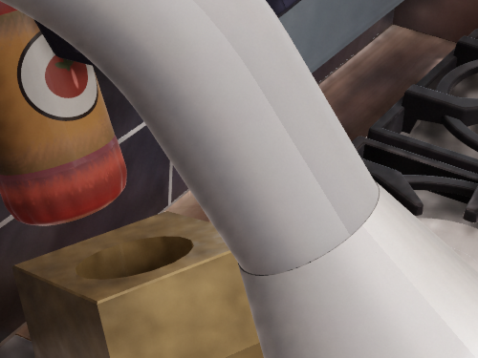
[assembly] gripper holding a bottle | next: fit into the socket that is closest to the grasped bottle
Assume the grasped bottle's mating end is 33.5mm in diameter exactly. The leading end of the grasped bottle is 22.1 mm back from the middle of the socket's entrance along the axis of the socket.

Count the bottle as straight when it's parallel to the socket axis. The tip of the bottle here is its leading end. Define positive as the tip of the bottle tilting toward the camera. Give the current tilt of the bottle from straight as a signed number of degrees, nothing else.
-3
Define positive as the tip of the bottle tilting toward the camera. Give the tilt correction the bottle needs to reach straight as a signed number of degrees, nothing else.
3
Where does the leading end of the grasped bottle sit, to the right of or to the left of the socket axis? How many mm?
13 mm left
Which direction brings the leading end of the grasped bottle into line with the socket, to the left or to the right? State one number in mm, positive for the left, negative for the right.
-13
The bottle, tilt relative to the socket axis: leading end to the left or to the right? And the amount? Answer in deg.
4 deg right
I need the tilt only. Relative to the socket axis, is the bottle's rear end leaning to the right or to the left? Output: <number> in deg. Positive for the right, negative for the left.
-4
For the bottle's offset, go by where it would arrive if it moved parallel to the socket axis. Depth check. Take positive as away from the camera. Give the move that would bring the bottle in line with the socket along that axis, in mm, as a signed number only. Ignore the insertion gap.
+16
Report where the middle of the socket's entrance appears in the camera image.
(134, 256)
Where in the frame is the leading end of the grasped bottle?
(73, 207)
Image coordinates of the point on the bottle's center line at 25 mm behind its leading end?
(44, 121)
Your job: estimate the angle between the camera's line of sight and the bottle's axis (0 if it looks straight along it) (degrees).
74
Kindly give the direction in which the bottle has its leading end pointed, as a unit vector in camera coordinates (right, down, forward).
[0.24, 0.91, 0.32]
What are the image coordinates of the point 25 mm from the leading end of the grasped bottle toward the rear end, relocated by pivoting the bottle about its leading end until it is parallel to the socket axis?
(51, 118)
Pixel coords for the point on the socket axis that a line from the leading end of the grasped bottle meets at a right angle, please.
(117, 184)
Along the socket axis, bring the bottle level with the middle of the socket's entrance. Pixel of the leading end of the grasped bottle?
(92, 283)
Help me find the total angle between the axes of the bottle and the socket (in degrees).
5
